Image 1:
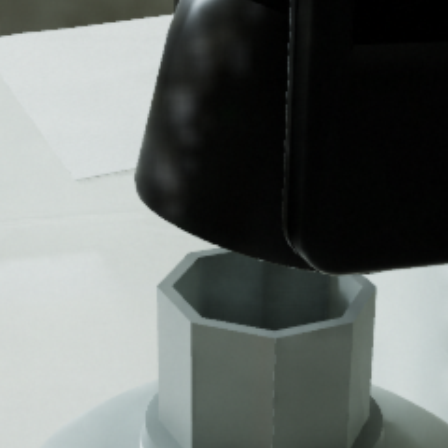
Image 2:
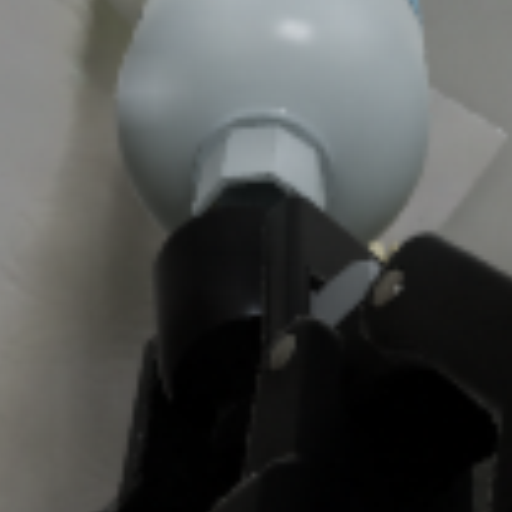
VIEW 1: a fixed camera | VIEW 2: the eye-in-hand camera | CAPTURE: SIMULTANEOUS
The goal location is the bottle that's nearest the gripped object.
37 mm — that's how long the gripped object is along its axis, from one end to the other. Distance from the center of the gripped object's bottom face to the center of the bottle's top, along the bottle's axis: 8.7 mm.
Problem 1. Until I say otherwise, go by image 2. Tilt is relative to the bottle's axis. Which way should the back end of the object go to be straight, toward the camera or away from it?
Toward the camera, by 7°.
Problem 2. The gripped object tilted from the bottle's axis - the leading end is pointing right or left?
left
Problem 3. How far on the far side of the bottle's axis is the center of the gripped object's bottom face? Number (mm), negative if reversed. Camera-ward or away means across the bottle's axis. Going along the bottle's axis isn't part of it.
2.0
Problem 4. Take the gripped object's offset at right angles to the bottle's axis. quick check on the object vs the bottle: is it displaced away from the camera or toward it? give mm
away from the camera, 2.0 mm
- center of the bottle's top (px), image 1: (268, 286)
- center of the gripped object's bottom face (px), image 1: (269, 223)
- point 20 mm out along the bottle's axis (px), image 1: (272, 103)
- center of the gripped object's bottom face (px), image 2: (234, 269)
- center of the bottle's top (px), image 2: (257, 230)
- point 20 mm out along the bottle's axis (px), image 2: (247, 305)
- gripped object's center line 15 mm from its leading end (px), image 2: (247, 340)
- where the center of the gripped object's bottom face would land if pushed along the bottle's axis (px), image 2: (239, 238)
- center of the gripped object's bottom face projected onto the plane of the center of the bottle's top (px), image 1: (268, 301)
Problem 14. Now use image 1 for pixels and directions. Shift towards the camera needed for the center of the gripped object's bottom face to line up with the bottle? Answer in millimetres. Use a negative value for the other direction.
-3.4
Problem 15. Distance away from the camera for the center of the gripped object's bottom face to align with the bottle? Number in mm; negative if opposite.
3.4
